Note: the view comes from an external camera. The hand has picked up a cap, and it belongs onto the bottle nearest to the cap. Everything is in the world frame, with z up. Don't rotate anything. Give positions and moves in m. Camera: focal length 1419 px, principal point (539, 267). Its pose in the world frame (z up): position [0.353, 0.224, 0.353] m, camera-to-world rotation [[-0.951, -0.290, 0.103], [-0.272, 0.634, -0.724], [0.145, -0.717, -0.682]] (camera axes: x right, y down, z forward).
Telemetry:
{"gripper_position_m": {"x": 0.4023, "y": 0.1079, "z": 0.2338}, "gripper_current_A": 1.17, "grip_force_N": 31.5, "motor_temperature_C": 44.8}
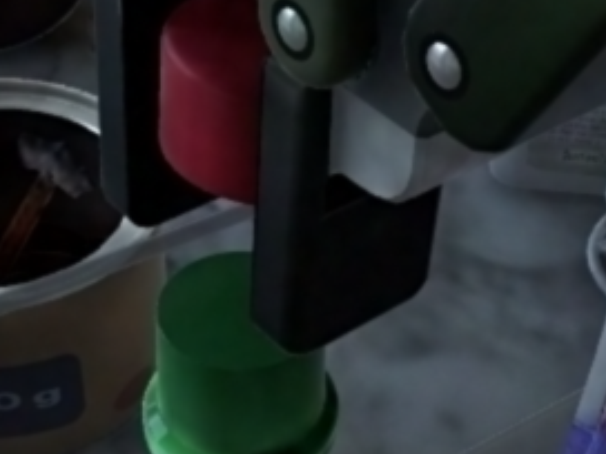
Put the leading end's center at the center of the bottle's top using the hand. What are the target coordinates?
{"x": 0.4052, "y": 0.1086, "z": 0.2064}
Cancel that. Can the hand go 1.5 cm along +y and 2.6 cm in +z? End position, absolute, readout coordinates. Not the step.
{"x": 0.4023, "y": 0.1229, "z": 0.2598}
